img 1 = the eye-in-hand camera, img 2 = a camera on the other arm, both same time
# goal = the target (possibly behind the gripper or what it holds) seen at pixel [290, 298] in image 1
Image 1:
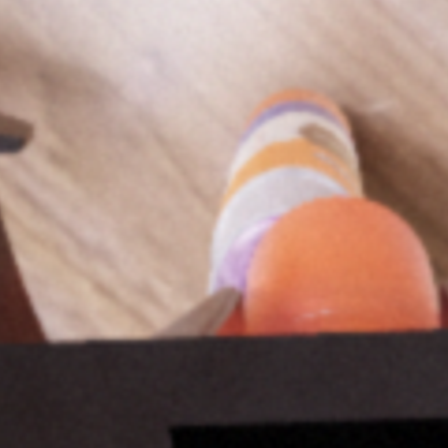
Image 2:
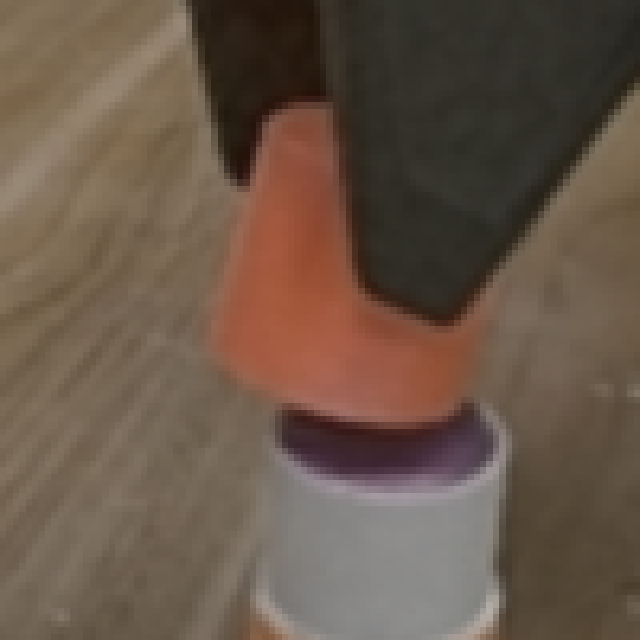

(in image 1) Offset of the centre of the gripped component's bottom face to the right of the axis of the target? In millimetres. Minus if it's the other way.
7
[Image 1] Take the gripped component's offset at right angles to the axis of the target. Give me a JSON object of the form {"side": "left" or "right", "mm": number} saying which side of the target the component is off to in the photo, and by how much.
{"side": "right", "mm": 7}
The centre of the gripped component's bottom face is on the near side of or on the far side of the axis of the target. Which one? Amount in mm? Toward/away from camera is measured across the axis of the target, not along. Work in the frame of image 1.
near side, 3 mm
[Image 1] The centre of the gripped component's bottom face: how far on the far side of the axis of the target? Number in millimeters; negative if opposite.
-3
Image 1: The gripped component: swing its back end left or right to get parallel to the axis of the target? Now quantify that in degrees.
0 degrees
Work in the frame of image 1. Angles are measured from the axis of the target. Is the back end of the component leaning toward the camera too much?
No
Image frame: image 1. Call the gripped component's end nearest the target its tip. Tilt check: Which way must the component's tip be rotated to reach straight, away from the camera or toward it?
The tip must be rotated 13° away from the camera.
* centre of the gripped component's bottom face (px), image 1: (339, 288)
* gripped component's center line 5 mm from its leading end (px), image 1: (340, 310)
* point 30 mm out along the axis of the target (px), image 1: (285, 390)
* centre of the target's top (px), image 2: (389, 433)
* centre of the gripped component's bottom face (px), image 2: (336, 367)
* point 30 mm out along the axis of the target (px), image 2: (407, 158)
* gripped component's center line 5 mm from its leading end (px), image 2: (348, 323)
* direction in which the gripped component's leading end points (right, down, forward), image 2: [-0.21, 0.94, 0.26]
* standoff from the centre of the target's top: 5 mm
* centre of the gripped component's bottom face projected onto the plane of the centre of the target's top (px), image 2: (334, 406)
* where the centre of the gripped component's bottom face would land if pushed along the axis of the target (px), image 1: (338, 277)
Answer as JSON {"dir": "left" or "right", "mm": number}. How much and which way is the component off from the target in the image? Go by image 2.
{"dir": "left", "mm": 6}
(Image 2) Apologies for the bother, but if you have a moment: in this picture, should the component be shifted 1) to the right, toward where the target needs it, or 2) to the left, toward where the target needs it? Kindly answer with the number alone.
1
